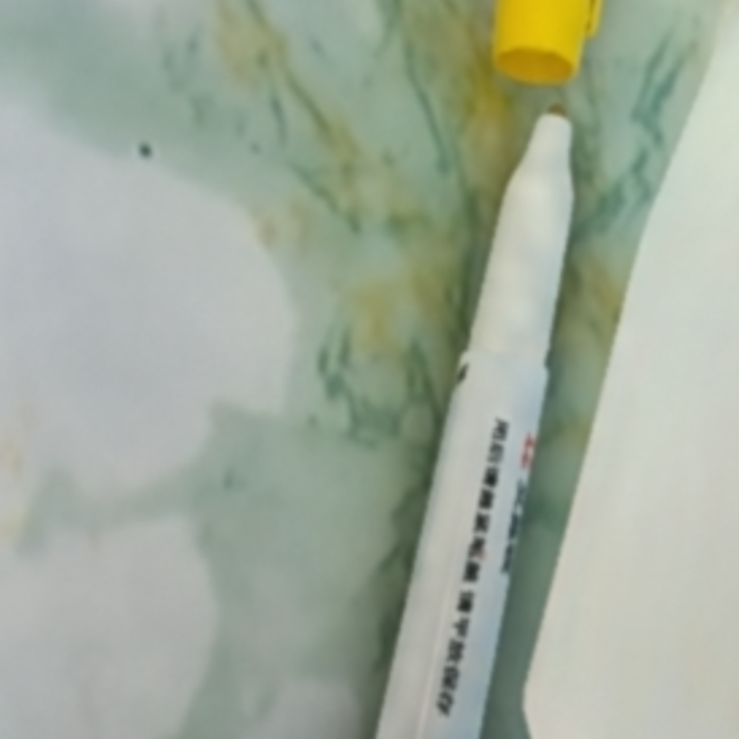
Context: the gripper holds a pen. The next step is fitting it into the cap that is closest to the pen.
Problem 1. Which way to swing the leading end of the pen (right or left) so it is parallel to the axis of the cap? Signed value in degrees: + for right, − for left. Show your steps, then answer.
Leading end at (558, 103)
50 mm back along its center line: (473, 516)
If it were straight, that would be at (506, 522)
The difference has a component of 33.7 px left
At about 9.18 px/mm, that's 33.7 / 9.18 = 3.7 mm
Its tail end leans asin(3.7 / 50) = 4° that way, so its leading end points right
=> -4
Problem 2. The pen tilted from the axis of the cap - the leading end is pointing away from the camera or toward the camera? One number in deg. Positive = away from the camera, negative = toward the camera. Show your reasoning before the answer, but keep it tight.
If it were straight, the pen would be seen about 66° from end-on
It's seen about 66° from end-on
Its tail end leans 66 - 66 = 0°
=> 0
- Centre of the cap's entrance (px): (534, 66)
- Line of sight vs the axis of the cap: 65°
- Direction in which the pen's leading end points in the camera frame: [0.19, -0.93, 0.32]
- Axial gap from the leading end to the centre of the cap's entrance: 4.6 mm
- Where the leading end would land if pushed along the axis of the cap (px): (562, 69)
